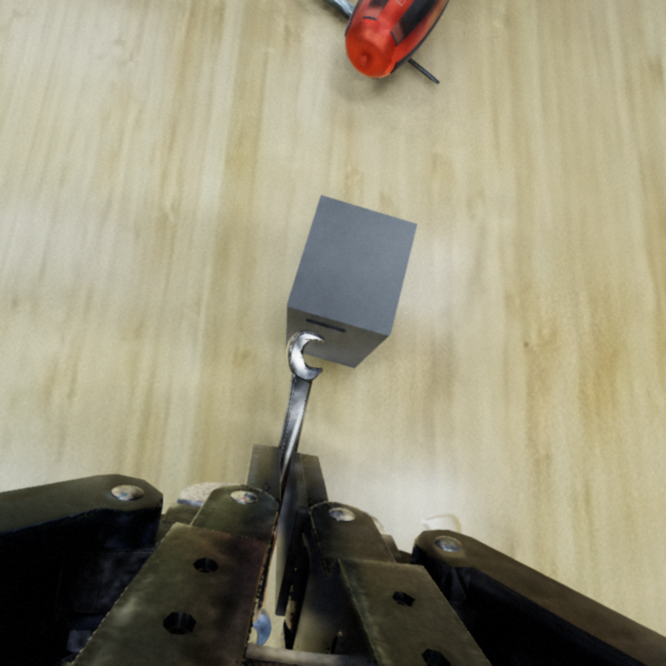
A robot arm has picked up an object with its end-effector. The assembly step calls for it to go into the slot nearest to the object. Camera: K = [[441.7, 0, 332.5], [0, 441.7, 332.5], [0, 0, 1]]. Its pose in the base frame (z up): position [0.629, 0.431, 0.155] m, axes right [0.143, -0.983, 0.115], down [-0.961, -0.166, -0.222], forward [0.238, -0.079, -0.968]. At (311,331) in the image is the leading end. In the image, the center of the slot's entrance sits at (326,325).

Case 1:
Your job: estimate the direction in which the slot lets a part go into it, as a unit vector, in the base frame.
[0.99, -0.12, 0.00]
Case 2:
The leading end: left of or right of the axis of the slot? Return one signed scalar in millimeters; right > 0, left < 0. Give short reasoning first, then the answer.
Leading end at (311,331), slot at (326,325)
Gap along the axis ≈ 3.5 mm
Pushed straight in, it lands at (315,319)
Its miss has a component of 12.5 px left
Scale that way ≈ 3.64 px/mm
Offset = 12.5 / 3.64 = 3.4 mm
Answer: -3.4
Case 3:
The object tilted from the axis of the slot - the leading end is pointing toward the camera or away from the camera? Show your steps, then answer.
If it were straight, the object would be seen about 76° from end-on
It's seen about 91° from end-on
Its rear end leans 91 - 76 = 15° away from the camera, so its leading end points toward the camera
Answer: toward
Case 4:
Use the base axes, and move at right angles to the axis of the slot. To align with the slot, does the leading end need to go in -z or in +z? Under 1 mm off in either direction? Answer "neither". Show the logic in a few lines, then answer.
Move right ≈ 3.4 mm, along [-0.12, -0.99, 0.02]
Move away from the camera ≈ 3.4 mm, along [0.00, -0.02, -1.00]
z: 3.4 × 0.02 + 3.4 × -1.0 = -3.3 mm
Answer: -z
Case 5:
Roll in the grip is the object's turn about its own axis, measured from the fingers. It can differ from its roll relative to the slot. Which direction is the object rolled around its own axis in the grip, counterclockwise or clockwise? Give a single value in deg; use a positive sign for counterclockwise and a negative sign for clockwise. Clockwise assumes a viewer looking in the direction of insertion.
-12
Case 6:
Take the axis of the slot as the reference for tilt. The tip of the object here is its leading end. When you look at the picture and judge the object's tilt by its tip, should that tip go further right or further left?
The tip should go further right.
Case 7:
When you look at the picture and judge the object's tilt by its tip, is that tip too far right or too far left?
The tip is too far left.
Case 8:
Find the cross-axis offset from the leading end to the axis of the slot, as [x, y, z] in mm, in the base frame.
[-0.4, -3.5, -3.3]
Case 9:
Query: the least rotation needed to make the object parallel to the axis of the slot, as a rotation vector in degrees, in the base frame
[2, 15, -4]
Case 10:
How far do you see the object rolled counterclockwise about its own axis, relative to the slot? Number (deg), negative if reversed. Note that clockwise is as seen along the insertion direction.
-16
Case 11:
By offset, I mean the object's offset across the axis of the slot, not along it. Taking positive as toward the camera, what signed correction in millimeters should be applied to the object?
-3.4 mm
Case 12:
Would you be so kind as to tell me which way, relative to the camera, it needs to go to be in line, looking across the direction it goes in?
Away from the camera
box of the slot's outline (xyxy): [306, 318, 346, 332]
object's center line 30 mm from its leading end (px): (288,439)
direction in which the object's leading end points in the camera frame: [0.21, -0.98, -0.01]
